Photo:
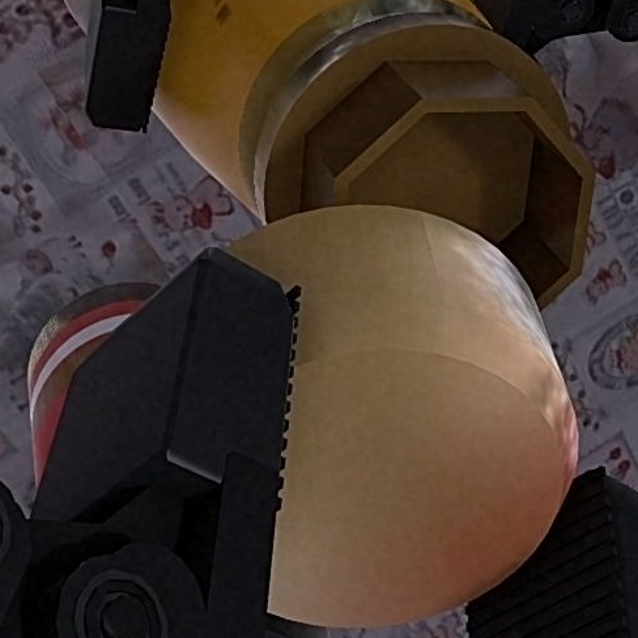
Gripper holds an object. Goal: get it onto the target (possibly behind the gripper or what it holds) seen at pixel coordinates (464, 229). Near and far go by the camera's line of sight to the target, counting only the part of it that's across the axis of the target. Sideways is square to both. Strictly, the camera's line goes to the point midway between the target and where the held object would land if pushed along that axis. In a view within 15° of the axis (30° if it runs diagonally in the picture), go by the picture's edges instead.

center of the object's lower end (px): (353, 359)
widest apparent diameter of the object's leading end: 383 px
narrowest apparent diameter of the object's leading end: 293 px
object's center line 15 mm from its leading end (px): (372, 492)
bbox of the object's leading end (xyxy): [160, 201, 541, 496]
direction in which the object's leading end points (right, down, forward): [-0.09, -0.46, 0.88]
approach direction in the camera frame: [-0.24, -0.28, 0.93]
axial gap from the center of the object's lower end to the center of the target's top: 9.0 mm
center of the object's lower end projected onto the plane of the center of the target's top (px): (329, 310)
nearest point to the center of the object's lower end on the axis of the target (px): (498, 272)
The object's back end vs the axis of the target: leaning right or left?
left
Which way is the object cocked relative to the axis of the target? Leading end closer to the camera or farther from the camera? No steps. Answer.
closer
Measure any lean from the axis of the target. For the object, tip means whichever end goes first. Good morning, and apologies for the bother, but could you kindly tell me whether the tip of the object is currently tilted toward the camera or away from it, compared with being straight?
Toward
